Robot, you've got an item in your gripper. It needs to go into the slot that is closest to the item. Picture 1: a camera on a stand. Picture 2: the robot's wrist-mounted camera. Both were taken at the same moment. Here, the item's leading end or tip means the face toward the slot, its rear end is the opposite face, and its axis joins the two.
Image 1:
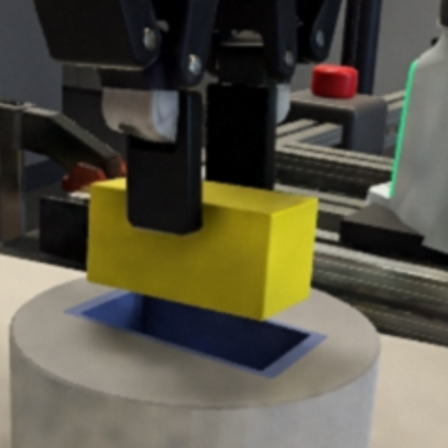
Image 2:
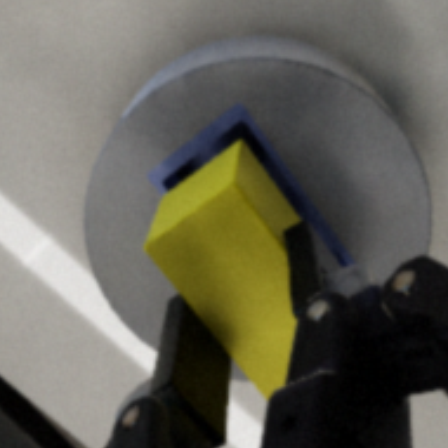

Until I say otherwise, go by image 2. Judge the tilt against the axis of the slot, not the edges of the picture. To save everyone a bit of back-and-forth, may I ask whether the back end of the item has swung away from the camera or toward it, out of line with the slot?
Away
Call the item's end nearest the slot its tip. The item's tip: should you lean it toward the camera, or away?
away
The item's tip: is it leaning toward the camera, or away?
toward
